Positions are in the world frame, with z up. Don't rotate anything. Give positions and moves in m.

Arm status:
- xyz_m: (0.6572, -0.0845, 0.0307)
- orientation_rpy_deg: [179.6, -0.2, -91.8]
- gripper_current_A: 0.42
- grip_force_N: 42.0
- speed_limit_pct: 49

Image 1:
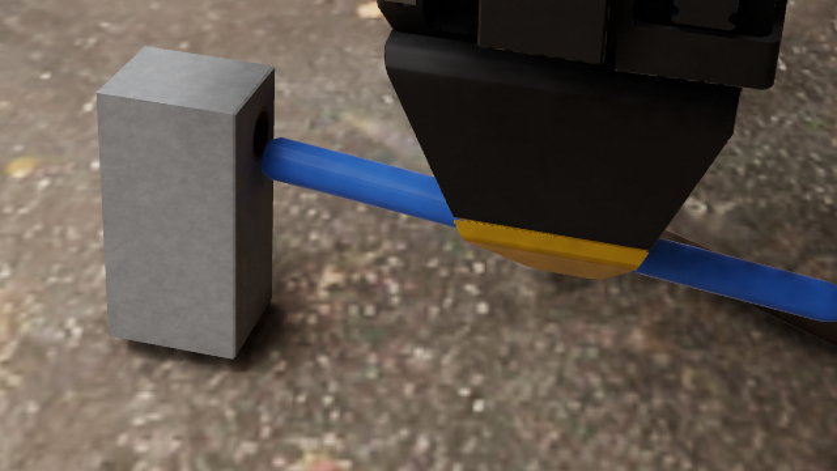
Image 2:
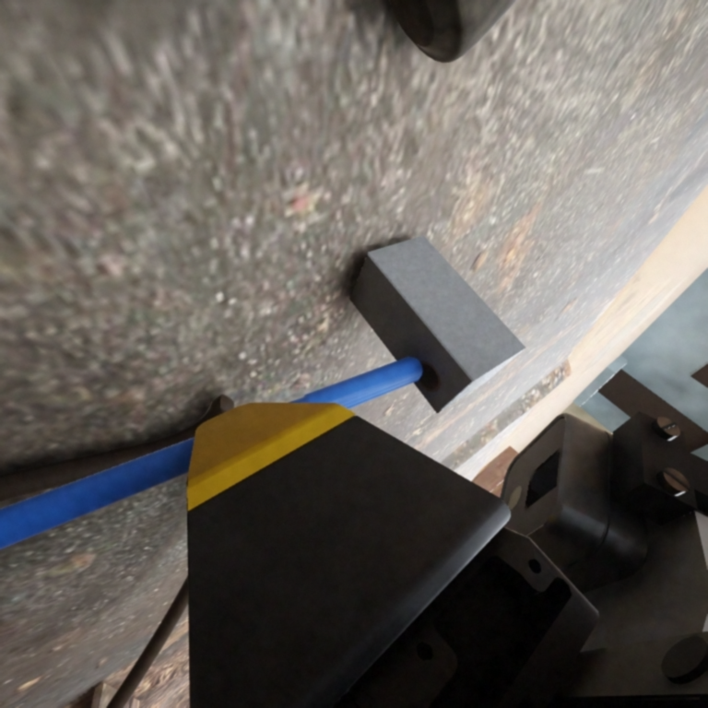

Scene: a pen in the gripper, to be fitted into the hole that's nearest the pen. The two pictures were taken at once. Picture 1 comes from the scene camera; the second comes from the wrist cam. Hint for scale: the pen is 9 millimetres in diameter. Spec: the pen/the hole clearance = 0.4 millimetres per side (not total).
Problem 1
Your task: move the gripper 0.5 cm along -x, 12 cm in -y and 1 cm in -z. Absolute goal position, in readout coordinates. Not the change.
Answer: (0.6522, -0.2045, 0.0207)
